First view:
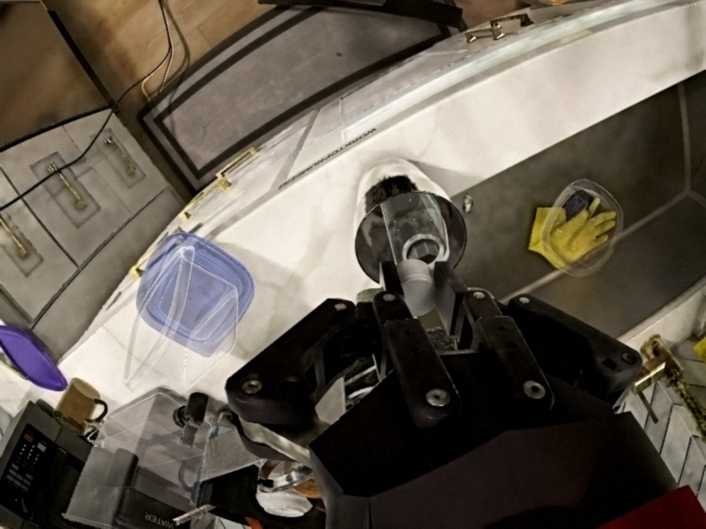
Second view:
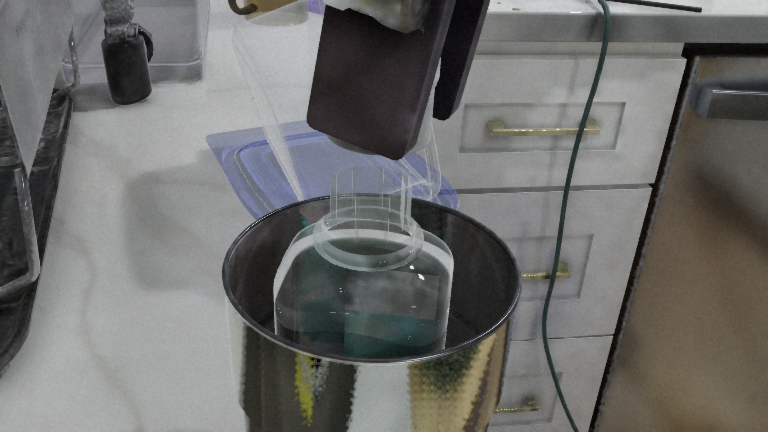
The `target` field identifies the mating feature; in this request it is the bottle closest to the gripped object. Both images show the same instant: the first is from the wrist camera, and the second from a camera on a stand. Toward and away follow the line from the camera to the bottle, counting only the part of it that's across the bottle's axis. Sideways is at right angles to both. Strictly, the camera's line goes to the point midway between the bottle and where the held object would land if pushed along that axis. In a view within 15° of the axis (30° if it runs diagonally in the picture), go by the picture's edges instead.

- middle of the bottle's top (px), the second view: (370, 180)
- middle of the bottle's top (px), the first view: (428, 265)
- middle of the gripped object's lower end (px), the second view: (378, 134)
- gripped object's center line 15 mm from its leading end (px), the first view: (415, 294)

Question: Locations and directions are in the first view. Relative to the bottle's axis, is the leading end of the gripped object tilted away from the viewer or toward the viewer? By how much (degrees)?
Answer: away, 1.6 degrees

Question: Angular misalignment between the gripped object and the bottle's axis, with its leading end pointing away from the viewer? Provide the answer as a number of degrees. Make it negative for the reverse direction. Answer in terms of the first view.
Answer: +1.6

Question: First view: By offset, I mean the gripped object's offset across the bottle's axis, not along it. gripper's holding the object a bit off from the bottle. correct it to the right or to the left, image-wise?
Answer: to the right
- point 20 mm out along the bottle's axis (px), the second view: (373, 89)
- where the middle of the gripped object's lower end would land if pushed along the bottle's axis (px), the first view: (408, 271)
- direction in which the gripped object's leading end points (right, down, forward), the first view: [-0.01, -0.53, 0.85]
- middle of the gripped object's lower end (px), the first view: (410, 277)
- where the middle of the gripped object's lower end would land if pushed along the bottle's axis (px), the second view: (377, 158)
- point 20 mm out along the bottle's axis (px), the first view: (436, 288)
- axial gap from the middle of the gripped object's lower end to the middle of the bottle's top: 5.8 mm

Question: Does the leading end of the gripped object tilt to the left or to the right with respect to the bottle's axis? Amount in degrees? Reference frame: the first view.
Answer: right, 0.4 degrees
